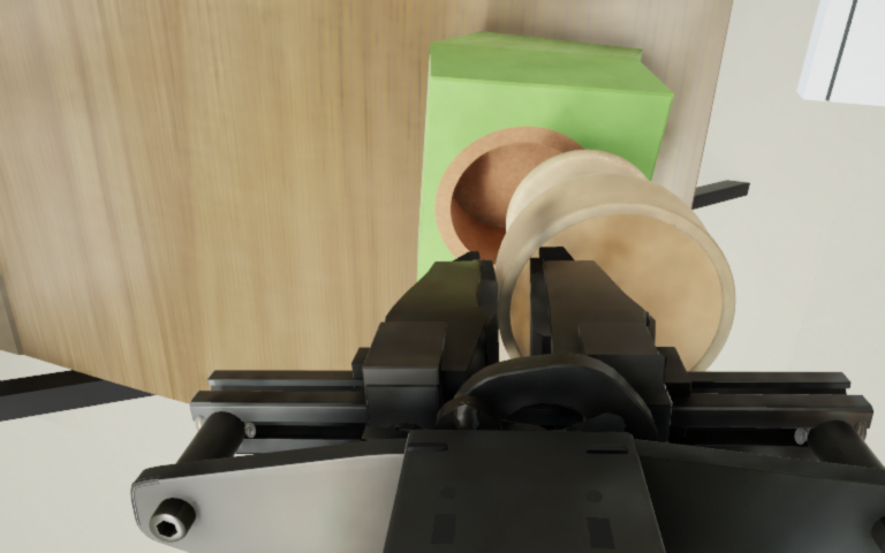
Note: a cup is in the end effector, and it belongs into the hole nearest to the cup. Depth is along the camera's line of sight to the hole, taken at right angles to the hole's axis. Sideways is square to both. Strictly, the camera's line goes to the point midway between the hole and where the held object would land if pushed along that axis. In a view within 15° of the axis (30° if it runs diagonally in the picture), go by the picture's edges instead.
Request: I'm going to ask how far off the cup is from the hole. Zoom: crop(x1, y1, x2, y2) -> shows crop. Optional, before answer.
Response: crop(370, 0, 780, 410)
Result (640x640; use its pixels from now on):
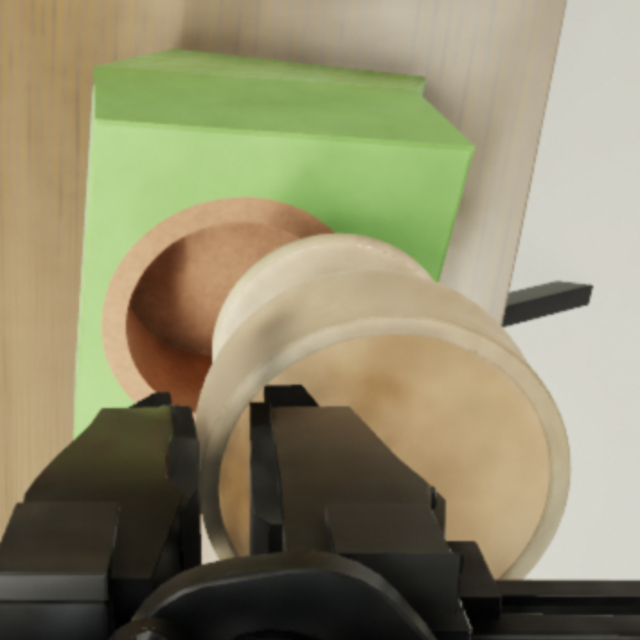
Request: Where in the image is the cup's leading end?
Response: (330, 349)
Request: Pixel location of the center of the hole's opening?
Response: (233, 325)
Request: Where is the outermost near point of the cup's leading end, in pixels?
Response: (295, 239)
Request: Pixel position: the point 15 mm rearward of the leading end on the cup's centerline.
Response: (340, 378)
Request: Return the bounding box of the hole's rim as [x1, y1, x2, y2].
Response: [125, 222, 341, 417]
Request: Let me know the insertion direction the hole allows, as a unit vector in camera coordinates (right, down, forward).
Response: [-0.02, -0.53, 0.84]
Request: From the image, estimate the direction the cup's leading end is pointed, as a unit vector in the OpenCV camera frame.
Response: [0.08, -0.40, 0.91]
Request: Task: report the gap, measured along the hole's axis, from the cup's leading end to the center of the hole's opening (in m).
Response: 0.0210
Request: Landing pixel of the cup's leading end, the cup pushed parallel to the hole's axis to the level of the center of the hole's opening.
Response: (309, 299)
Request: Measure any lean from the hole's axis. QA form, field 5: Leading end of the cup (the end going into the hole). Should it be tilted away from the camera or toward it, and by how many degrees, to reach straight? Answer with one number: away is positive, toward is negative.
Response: -10°
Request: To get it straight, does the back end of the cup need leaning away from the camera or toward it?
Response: Away from the camera
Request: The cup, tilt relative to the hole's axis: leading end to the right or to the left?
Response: Right
